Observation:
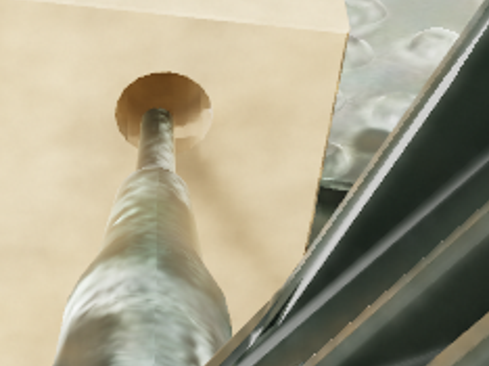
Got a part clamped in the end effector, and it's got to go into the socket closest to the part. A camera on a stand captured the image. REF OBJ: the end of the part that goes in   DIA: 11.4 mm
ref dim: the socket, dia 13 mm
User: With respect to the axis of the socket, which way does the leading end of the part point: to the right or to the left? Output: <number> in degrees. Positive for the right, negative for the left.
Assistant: 2

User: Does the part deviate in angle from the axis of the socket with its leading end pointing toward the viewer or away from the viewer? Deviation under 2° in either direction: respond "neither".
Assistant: Away

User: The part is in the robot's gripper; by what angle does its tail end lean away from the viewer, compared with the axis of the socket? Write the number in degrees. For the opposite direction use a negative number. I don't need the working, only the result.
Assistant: -7

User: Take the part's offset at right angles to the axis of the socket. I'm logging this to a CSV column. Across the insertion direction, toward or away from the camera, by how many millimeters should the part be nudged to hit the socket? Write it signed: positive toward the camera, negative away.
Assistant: 0.8

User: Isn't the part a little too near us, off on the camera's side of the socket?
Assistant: No

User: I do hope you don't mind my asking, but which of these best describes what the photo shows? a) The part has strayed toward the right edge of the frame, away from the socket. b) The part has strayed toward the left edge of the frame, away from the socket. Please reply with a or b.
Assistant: b

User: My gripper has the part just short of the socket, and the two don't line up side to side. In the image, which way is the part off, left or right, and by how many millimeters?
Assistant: Left, 0.8 mm

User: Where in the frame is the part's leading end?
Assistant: (157, 122)

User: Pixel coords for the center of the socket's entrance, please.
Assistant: (163, 114)

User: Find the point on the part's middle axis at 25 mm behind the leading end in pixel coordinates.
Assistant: (153, 208)

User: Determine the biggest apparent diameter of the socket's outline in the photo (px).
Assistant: 97

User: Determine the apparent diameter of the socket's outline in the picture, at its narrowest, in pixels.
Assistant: 83

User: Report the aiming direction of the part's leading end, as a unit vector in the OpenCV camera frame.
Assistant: [0.09, -0.37, 0.92]

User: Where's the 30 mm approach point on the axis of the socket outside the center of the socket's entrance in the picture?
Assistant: (167, 242)

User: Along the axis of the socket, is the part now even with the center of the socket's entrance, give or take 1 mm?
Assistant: Yes

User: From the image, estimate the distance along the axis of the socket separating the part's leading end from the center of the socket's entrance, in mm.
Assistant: 0.9

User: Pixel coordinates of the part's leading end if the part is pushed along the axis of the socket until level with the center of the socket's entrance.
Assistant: (157, 119)

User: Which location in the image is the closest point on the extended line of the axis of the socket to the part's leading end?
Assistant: (163, 117)

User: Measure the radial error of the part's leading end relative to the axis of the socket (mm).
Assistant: 1.2
